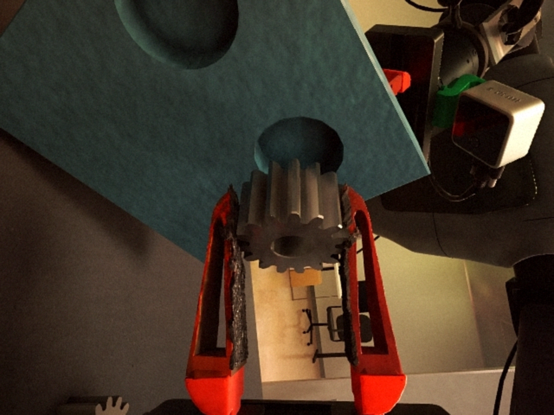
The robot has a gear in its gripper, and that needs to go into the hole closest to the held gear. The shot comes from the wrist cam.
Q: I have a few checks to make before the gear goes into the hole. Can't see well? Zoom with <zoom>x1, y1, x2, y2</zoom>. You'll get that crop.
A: <zoom>220, 70, 440, 290</zoom>
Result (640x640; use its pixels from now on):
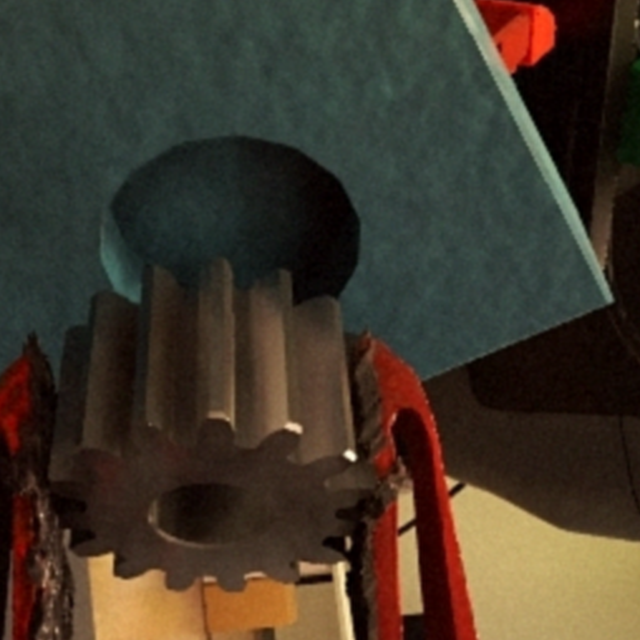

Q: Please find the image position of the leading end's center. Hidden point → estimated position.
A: (211, 365)

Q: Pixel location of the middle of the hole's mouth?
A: (229, 250)

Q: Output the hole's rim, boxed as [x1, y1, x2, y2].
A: [100, 134, 360, 343]

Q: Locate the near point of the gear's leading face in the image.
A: (211, 254)

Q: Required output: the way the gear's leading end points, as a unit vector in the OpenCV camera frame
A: [0.03, -0.78, 0.62]

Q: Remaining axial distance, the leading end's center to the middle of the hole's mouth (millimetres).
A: 29.8 mm

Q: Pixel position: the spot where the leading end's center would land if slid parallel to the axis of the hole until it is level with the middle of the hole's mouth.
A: (213, 237)

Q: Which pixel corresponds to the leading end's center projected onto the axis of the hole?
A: (228, 378)

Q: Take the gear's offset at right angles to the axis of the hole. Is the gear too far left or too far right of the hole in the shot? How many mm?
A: Left, 2.6 mm

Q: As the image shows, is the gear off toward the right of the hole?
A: No

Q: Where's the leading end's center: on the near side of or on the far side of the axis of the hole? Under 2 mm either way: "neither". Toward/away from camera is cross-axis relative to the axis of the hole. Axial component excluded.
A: Near side

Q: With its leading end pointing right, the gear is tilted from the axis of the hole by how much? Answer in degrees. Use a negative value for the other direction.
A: -0.6

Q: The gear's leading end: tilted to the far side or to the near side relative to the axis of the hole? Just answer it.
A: Near side

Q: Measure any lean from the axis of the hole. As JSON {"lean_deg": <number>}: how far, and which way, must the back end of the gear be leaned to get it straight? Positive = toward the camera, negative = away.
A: {"lean_deg": 4.9}
